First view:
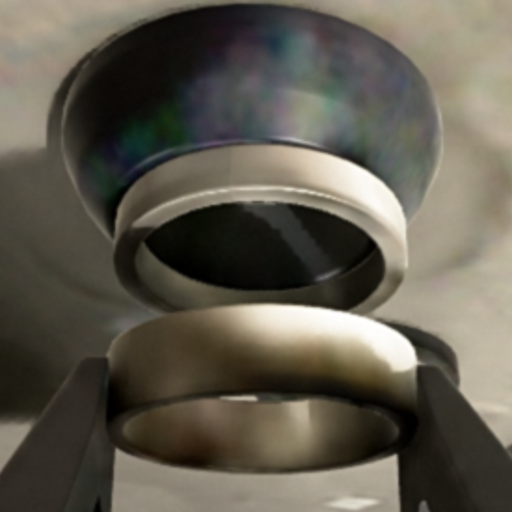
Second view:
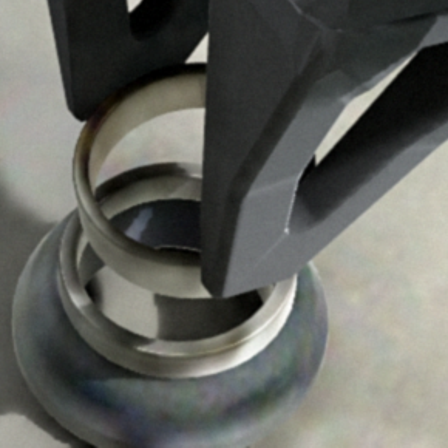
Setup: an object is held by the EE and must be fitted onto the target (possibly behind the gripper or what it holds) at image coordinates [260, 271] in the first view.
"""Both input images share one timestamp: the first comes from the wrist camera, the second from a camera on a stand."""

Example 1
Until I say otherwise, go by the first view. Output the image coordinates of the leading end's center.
[261, 360]
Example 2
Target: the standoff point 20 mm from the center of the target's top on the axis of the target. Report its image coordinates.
[257, 426]
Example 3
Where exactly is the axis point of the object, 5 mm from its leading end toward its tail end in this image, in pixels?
[261, 403]
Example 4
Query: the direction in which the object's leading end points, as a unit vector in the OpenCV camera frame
[0.00, -0.92, 0.39]
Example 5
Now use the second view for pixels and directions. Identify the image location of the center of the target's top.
[178, 255]
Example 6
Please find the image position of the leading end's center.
[197, 195]
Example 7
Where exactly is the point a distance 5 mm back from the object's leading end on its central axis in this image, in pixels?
[195, 176]
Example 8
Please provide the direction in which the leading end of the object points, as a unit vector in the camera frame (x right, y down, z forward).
[0.07, 0.54, 0.84]
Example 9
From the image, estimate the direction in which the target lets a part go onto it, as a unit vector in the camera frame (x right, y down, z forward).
[-0.02, 0.60, 0.80]
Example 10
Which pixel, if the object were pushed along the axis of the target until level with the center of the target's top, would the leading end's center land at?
[195, 248]
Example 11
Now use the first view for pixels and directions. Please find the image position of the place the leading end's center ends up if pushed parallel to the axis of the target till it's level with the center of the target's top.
[263, 259]
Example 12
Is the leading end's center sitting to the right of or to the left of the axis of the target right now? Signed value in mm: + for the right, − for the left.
0.3
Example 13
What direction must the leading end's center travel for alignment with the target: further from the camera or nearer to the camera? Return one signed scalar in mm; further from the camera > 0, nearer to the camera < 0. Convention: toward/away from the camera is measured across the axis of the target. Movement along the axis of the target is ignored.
2.8
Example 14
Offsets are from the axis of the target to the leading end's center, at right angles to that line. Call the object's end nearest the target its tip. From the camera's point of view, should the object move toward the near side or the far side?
Toward the far side.
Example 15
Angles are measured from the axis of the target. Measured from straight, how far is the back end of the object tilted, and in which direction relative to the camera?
7.1°, away from the camera
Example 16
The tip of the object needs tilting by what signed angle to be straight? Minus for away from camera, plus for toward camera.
-7.1°
